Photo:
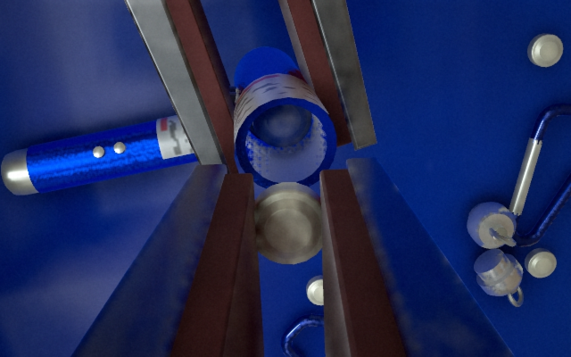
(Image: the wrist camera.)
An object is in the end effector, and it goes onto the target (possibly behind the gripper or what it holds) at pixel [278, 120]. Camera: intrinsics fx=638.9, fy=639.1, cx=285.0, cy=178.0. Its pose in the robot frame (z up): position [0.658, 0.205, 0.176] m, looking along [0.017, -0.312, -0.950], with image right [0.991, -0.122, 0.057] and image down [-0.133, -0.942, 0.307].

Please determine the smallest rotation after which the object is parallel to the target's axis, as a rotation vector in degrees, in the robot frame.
[0, 4, 0]

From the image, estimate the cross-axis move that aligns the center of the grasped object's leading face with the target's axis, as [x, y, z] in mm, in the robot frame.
[0.7, 5.9, 0.0]

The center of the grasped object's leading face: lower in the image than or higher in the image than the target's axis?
Lower

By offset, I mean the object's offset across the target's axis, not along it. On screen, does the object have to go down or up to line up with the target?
Up

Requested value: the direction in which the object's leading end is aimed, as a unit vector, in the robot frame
[0.07, -0.01, -1.00]
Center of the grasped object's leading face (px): [288, 218]
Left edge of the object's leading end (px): [249, 218]
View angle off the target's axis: 13 degrees
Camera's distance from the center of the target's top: 9.4 cm
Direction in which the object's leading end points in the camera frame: [0.01, -0.31, 0.95]
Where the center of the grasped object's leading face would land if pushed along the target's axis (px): [278, 159]
